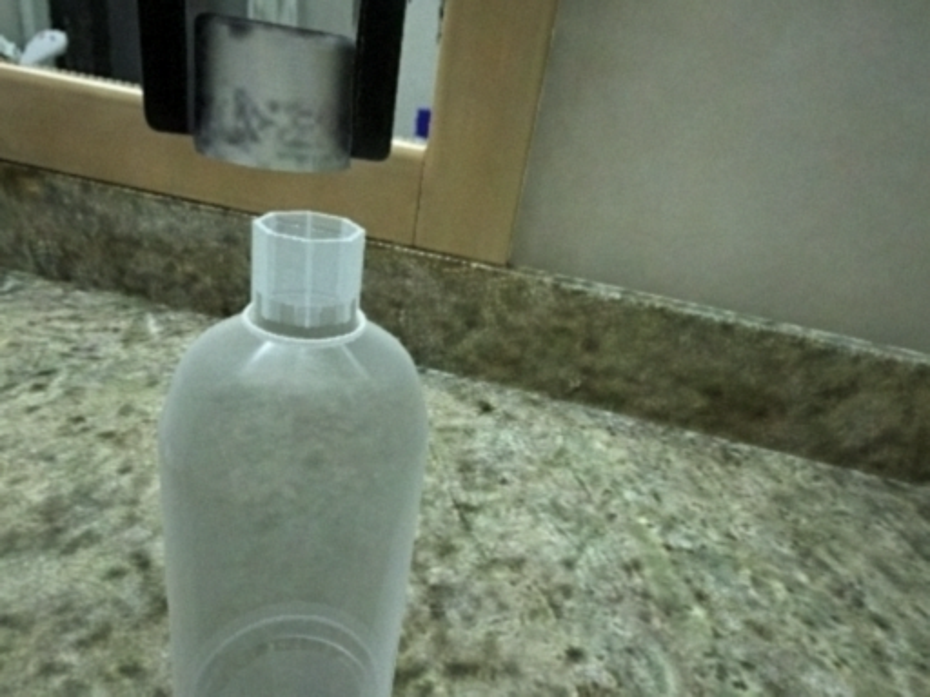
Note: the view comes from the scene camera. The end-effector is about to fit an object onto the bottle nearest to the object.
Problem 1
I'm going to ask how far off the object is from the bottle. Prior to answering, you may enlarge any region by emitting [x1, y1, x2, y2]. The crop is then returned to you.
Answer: [70, 0, 470, 400]
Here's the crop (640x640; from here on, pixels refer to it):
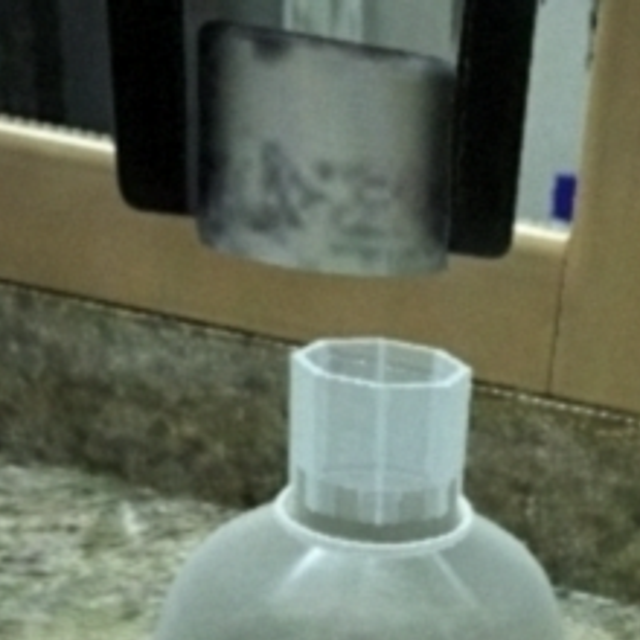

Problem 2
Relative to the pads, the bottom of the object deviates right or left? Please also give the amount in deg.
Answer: 0°

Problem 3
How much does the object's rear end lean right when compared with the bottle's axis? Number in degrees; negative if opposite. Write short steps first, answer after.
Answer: Bottom at (327, 248)
20 mm back along its center line: (333, 62)
If it were straight, that would be at (332, 62)
The difference has a component of 0.3 px right
At about 9.65 px/mm, that's 0.3 / 9.65 = 0.0 mm
Its rear end leans asin(0.0 / 20) = 0° that way
Answer: 0

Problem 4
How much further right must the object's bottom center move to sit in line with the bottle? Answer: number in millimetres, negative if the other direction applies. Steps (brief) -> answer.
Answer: Bottom at (327, 248), bottle at (383, 360)
Gap along the axis ≈ 15.0 mm
Pushed straight on, it lands at (324, 371)
Its miss has a component of 59.0 px left
Scale that way ≈ 8.1 px/mm
Offset = 59.0 / 8.1 = 7.3 mm
Answer: 7.3

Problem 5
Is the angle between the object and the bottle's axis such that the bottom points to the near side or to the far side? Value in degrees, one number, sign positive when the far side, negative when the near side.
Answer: -1

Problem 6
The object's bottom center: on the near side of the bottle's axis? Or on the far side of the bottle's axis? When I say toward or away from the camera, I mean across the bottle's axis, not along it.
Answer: near side

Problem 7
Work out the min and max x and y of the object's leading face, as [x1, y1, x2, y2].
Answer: [196, 224, 449, 276]

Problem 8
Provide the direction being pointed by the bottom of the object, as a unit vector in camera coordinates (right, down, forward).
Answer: [-0.16, 0.90, 0.41]
